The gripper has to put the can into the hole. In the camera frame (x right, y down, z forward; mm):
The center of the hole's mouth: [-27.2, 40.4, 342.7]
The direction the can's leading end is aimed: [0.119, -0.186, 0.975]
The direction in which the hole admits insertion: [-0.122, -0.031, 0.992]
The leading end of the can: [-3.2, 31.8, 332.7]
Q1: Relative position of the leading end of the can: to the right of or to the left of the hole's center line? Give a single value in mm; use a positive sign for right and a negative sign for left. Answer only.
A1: 23

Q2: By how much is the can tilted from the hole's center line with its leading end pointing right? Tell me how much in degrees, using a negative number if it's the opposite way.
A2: 14

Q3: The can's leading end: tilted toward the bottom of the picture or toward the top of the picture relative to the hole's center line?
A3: Up

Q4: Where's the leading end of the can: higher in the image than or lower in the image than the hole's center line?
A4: Higher
